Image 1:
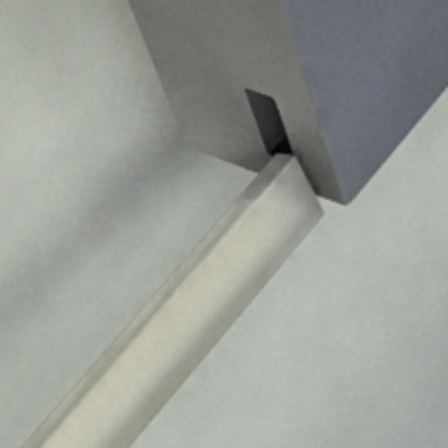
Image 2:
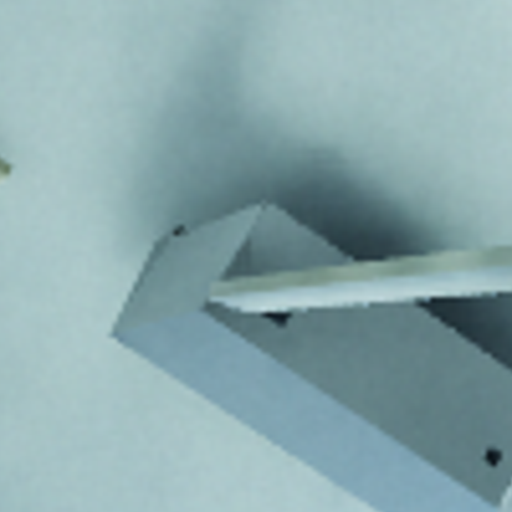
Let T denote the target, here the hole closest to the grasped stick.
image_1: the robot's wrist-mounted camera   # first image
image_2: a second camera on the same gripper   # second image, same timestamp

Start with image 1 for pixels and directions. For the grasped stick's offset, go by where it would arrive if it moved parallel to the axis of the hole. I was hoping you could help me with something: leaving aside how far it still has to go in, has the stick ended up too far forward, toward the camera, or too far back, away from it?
back
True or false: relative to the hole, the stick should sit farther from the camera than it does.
False
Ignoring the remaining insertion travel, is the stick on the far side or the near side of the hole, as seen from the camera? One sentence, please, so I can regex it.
It is on the far side.
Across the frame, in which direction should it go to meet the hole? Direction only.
left
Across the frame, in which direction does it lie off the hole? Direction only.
right
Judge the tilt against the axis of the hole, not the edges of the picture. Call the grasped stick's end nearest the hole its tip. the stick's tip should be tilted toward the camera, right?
yes
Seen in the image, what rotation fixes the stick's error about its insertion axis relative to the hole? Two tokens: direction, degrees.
clockwise 14
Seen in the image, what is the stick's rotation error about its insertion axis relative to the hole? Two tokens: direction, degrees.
anticlockwise 14
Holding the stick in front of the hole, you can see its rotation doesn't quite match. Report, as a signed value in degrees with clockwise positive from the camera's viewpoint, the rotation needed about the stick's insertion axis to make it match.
+14 degrees
